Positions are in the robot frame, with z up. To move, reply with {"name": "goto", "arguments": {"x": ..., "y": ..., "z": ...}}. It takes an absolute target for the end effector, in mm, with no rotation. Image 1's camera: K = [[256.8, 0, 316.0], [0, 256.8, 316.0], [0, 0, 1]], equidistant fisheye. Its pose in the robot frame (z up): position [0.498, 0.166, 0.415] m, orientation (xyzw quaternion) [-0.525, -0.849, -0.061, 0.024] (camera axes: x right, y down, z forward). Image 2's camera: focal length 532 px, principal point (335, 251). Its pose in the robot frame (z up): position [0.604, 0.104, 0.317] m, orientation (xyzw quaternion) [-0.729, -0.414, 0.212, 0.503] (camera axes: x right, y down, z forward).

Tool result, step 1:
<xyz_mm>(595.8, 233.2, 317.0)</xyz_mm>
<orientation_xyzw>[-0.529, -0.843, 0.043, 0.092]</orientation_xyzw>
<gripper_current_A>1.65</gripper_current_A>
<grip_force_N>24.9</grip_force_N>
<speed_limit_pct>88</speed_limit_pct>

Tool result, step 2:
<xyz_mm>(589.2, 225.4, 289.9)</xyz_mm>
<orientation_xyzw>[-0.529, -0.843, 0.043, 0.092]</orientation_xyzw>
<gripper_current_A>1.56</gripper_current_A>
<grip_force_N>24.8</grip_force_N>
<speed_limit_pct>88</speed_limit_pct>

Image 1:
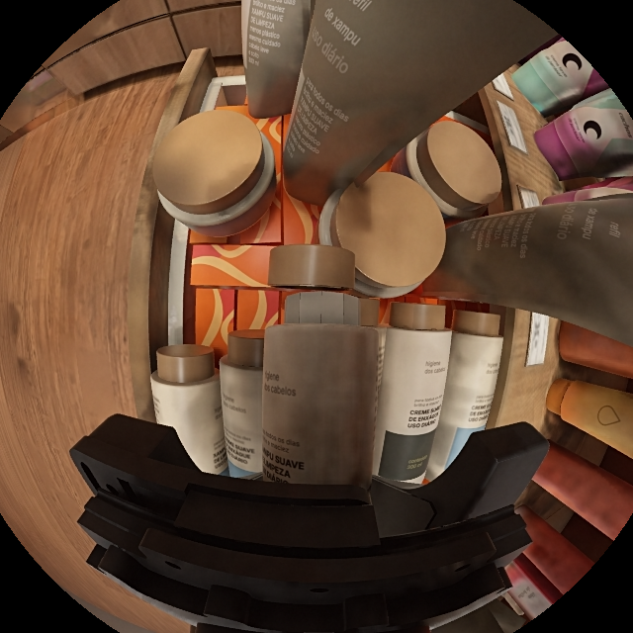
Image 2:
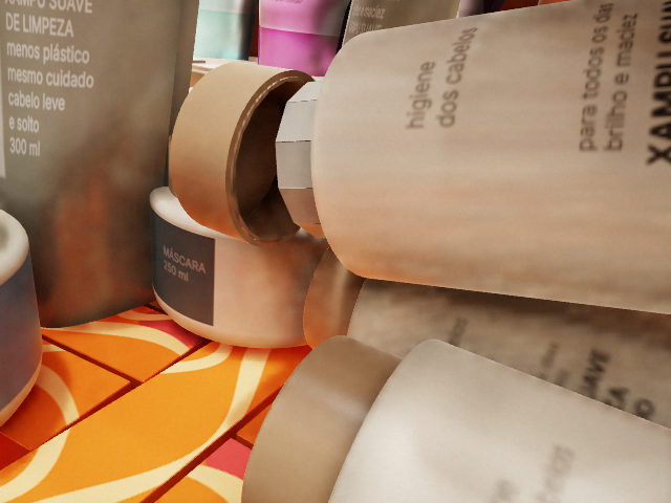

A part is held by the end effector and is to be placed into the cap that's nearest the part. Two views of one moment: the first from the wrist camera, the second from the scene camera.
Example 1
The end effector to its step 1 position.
{"name": "goto", "arguments": {"x": 595.8, "y": 233.2, "z": 317.0}}
